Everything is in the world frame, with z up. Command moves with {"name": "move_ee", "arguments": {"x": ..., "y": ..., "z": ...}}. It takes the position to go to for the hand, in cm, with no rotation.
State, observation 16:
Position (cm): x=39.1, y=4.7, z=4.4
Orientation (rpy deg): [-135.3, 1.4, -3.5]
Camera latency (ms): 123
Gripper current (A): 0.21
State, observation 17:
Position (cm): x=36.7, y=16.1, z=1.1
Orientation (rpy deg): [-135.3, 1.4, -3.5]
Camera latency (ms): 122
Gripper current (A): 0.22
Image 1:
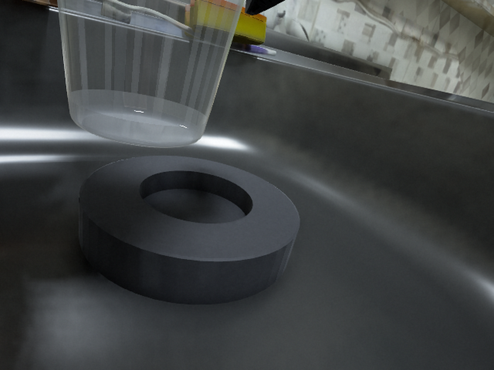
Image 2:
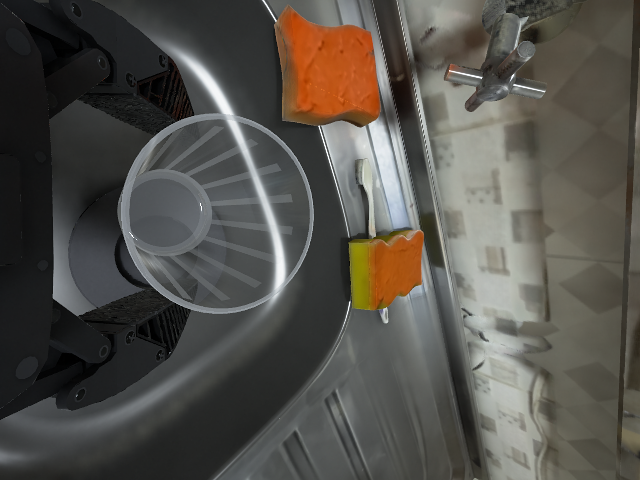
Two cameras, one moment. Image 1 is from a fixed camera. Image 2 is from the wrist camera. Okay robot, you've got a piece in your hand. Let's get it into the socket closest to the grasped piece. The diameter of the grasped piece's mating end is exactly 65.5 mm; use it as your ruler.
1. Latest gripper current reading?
0.22 A

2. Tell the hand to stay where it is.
{"name": "move_ee", "arguments": {"x": 36.7, "y": 16.1, "z": 1.1}}

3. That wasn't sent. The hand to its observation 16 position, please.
{"name": "move_ee", "arguments": {"x": 39.1, "y": 4.7, "z": 4.4}}
